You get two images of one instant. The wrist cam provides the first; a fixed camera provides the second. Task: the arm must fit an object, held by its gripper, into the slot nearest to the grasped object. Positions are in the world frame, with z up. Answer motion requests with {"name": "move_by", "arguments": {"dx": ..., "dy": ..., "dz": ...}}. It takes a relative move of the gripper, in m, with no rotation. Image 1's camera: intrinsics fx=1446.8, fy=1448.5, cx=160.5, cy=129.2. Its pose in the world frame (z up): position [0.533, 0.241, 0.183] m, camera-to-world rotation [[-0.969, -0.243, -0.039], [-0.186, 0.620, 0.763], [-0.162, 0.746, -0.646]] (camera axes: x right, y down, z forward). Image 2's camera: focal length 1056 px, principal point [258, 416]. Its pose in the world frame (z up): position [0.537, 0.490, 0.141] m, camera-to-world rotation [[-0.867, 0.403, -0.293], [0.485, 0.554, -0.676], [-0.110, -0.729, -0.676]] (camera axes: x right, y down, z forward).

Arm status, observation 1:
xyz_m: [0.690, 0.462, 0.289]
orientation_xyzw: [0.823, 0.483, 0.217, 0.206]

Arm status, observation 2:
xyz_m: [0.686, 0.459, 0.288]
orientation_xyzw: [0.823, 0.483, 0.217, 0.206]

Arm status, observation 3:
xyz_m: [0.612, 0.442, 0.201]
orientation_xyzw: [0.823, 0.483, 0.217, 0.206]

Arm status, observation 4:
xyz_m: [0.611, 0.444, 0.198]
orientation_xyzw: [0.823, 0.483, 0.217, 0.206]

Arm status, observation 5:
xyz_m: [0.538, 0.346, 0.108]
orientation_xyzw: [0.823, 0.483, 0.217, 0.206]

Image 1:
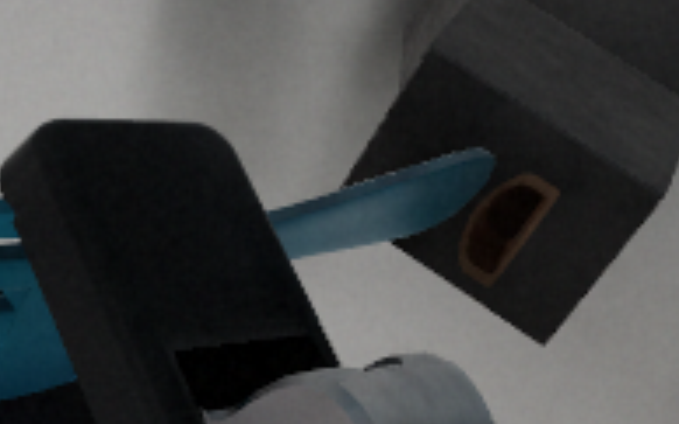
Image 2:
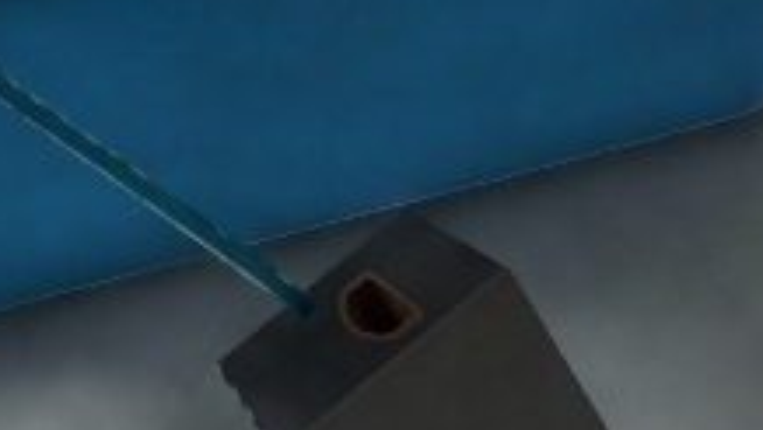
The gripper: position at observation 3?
[0.612, 0.442, 0.201]
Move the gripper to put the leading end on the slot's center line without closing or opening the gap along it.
{"name": "move_by", "arguments": {"dx": -0.005, "dy": 0.006, "dz": 0.004}}
